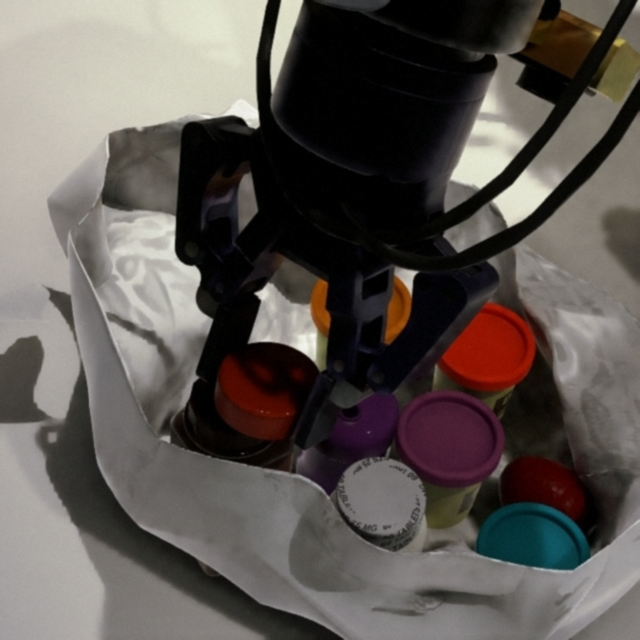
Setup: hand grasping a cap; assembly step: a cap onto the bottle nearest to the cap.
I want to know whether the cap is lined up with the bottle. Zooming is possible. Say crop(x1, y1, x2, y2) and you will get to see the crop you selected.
crop(170, 270, 400, 500)
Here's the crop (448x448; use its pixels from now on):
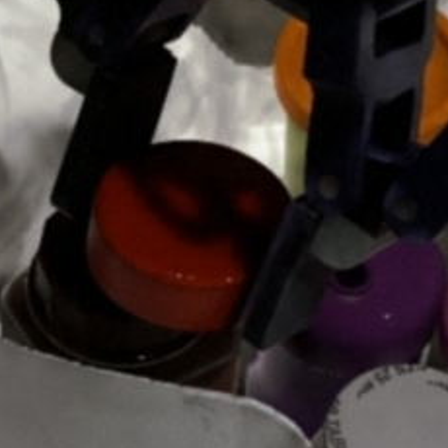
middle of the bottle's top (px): [124, 251]
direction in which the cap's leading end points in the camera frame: [-0.14, 0.74, 0.66]
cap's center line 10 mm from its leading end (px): [194, 222]
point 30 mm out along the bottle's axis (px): [130, 166]
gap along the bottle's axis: 7.1 mm
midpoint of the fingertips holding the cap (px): [173, 278]
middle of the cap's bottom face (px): [188, 255]

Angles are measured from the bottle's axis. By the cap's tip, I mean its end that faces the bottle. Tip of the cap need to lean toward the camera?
No

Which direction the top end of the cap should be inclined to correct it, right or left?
It should be inclined to the left.
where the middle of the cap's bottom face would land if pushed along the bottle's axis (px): [187, 274]

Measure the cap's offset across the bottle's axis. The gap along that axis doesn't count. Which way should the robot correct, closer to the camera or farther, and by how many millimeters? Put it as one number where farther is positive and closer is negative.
+5.1 mm

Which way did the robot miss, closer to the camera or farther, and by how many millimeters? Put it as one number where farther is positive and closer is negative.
-5.1 mm
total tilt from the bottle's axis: 9.1°
